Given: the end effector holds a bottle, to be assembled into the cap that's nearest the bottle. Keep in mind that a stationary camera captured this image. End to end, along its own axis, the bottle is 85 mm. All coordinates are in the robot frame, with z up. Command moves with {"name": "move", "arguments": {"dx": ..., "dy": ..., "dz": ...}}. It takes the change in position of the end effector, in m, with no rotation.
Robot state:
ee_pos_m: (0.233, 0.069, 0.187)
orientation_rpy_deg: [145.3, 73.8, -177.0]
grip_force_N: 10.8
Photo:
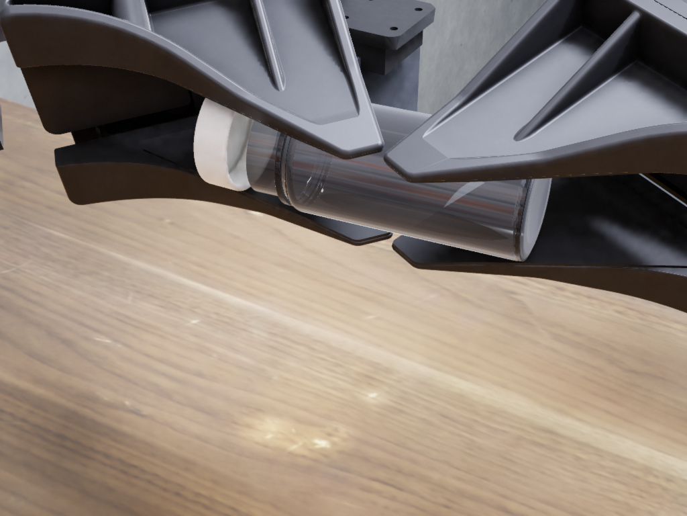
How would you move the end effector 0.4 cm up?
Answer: {"name": "move", "arguments": {"dx": 0.000, "dy": 0.000, "dz": 0.004}}
